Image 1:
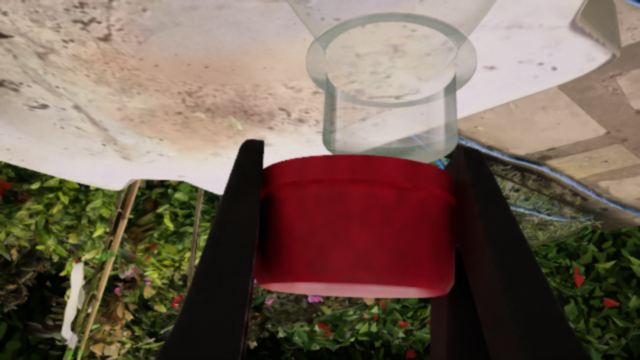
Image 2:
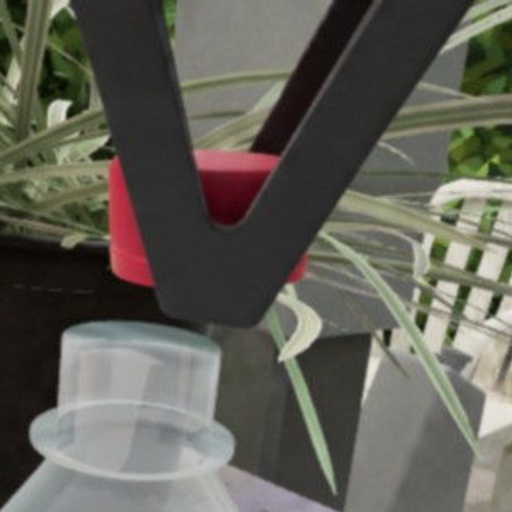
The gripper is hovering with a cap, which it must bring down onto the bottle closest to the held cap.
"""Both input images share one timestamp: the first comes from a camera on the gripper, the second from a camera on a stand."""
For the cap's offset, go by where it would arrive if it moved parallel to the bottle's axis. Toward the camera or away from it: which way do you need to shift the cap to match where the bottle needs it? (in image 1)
Away
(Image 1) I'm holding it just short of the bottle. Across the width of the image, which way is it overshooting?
To the left.
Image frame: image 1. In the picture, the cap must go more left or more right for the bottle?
More right
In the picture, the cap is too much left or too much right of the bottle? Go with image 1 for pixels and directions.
Too much left
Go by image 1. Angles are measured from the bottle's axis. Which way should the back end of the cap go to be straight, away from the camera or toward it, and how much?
Toward the camera, 7 degrees.
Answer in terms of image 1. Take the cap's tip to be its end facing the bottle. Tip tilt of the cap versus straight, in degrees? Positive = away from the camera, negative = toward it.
-7°
